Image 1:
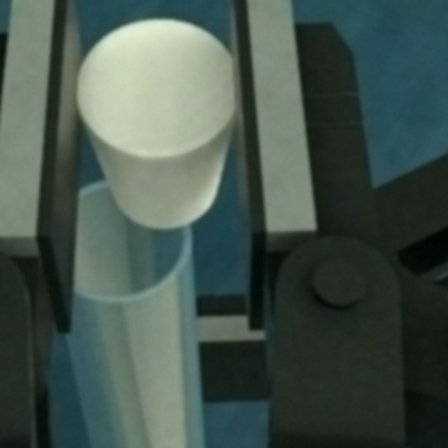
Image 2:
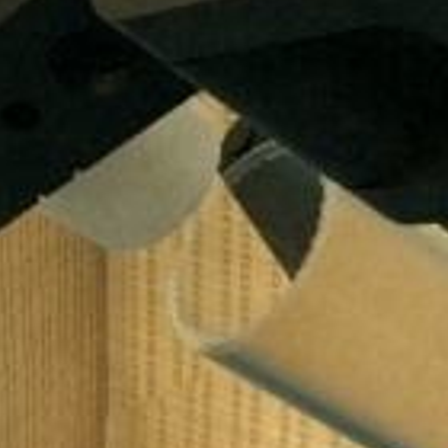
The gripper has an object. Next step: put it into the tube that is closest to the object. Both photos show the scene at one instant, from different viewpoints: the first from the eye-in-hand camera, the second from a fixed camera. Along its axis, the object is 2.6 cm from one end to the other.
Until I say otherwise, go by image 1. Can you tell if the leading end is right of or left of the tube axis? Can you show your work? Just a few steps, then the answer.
Leading end at (164, 183), tube at (117, 236)
Gap along the axis ≈ 5.2 mm
Pushed straight in, it lands at (166, 203)
Its miss has a component of 51.9 px right
Scale that way ≈ 6.9 px/mm
Offset = 51.9 / 6.9 = 7.5 mm
Answer: Right
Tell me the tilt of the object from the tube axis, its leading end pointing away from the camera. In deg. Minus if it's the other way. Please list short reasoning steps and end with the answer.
If it were straight, the object would be seen about 35° from end-on
It's seen about 28° from end-on
Its tail end leans 35 - 28 = 7° towards the camera, so its leading end points away from the camera
Answer: 7
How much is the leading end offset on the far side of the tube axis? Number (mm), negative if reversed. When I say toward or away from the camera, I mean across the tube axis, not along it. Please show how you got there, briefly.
Image 1: leading end at (164, 183), tube at (117, 236)
Image 2: leading end at (161, 184), tube at (243, 241)
Let g be the gap along the axis, d the offset away from image 1's camera, and s the offset to the right in image 1
s ≈ 7.5 mm
In image 1 it looks 6.5 mm out along the axis: 0.54 g + 0.84 d - 0.03 s = 6.5
In image 2 it looks 9.0 mm out along the axis: 0.85 g + 0.3 d + 0.43 s = 9.0
Solving: g = 5.1 mm, d = 4.7 mm
Answer: 4.7
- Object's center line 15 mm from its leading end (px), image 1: (160, 129)
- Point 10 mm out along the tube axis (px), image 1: (112, 197)
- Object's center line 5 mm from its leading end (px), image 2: (124, 155)
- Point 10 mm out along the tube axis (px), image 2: (158, 189)
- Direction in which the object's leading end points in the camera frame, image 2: [0.68, 0.50, 0.54]
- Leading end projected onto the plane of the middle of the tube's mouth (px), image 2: (203, 210)
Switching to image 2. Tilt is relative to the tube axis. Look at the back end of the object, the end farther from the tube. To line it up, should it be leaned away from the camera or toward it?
Away
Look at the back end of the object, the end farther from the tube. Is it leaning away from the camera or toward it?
Toward it
